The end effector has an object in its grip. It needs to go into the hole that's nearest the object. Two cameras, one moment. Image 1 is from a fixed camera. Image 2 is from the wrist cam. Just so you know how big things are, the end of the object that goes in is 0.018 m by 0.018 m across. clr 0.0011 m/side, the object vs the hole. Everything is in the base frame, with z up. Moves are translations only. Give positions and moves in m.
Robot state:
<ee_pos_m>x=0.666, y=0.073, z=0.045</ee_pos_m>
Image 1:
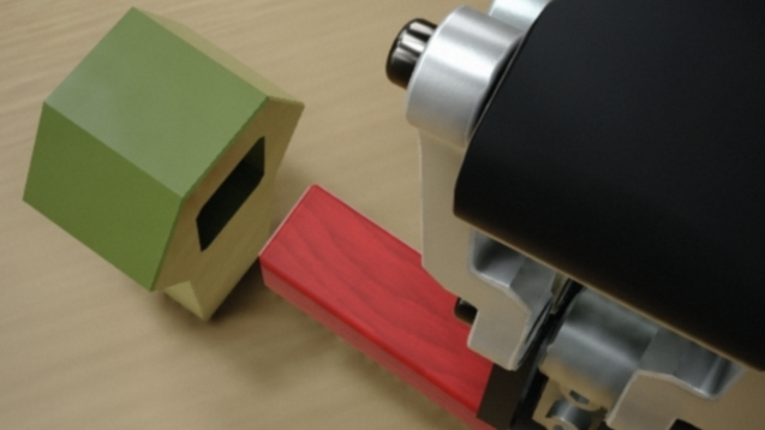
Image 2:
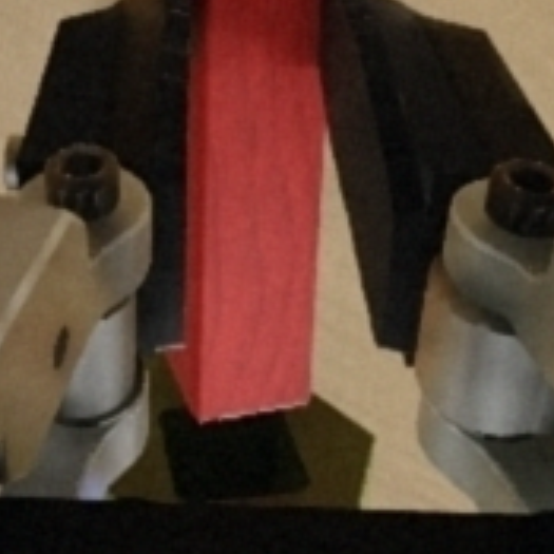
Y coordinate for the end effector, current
0.073
